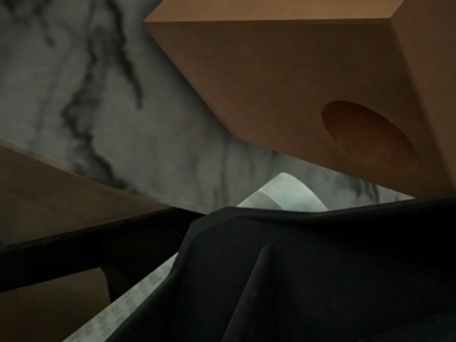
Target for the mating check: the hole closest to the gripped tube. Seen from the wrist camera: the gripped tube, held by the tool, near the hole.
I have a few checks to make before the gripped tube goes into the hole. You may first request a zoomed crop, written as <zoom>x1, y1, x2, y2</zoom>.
<zoom>210, 60, 440, 290</zoom>
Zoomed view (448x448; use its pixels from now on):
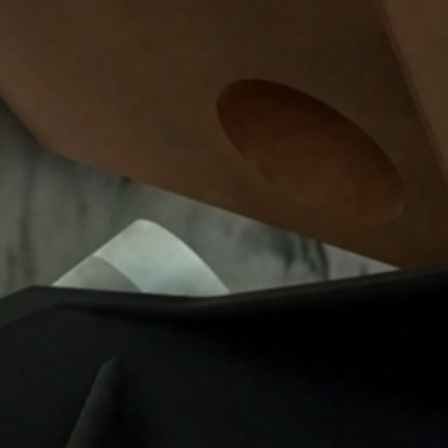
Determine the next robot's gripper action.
Swing the gripped tube's rear end 13° to the right and 2° away from the viewer, pivoting on its leading end. Move the gripped tube 7.1 mm toward the viewer. Then push it straight in.
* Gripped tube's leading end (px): [194, 295]
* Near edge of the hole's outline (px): [338, 111]
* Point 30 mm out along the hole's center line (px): [184, 314]
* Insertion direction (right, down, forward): [0.62, -0.75, 0.21]
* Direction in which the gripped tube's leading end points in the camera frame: [0.79, -0.59, 0.20]
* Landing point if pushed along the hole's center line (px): [290, 169]
